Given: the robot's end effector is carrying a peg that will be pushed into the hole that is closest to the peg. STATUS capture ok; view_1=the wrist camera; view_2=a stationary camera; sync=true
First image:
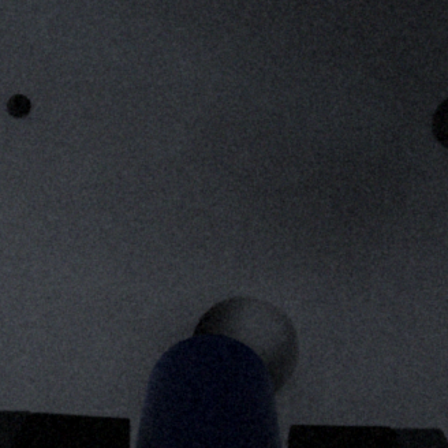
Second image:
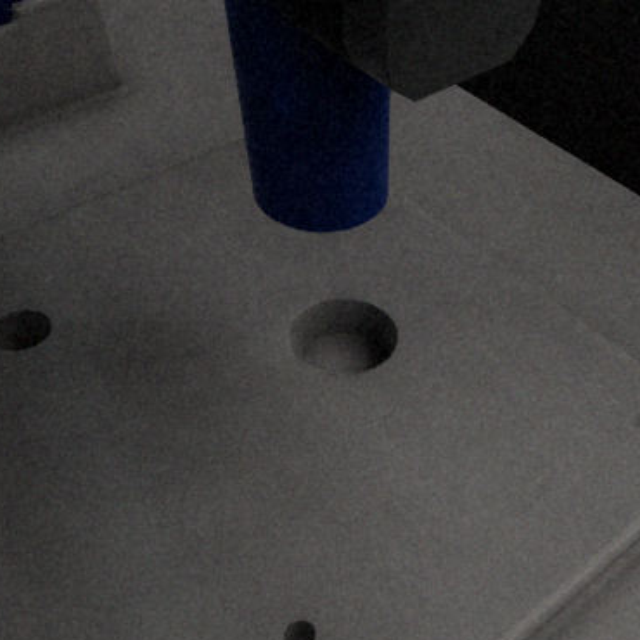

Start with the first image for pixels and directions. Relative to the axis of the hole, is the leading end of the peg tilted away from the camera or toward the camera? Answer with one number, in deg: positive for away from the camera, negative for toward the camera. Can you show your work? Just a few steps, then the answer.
If it were straight, the peg would be seen about 26° from end-on
It's seen about 26° from end-on
Its tail end leans 26 - 26 = 0°
So: 0
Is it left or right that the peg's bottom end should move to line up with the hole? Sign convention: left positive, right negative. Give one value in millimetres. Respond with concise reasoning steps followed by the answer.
Leading end at (210, 395), hole at (245, 349)
Gap along the axis ≈ 29.3 mm
Pushed straight in, it lands at (211, 309)
Its miss has a component of 32.4 px left
Scale that way ≈ 6.29 px/mm
Offset = 32.4 / 6.29 = 5.2 mm
So: -5.2
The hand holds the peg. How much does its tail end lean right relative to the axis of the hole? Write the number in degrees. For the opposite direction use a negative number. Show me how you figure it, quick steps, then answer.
Leading end at (210, 395)
10 mm back along its center line: (208, 436)
If it were straight, that would be at (209, 437)
The difference has a component of 0.9 px left
At about 8.83 px/mm, that's 0.9 / 8.83 = 0.1 mm
Its tail end leans asin(0.1 / 10) = 1° that way, so its leading end points right
So: -1
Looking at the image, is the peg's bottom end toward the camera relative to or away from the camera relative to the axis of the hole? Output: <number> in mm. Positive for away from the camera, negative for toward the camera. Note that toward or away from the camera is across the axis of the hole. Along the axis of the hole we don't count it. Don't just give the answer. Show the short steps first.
The first image: leading end at (210, 395), hole at (245, 349)
The second image: leading end at (321, 193), hole at (342, 334)
Let g be the gap along the axis, d the offset away from the first image's camera, and s the offset to the right in the first image
s ≈ -5.2 mm
In the first image it looks 5.0 mm out along the axis: 0.39 g + 0.92 d + 0.04 s = 5.0
In the second image it looks 16.3 mm out along the axis: 0.75 g + 0.44 d + 0.5 s = 16.3
Solving: g = 29.1 mm, d = -6.7 mm
So: -6.7
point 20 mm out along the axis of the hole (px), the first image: (250, 410)
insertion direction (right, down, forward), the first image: [-0.01, -0.05, 1.00]
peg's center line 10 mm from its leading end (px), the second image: (315, 107)
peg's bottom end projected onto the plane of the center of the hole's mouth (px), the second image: (334, 372)
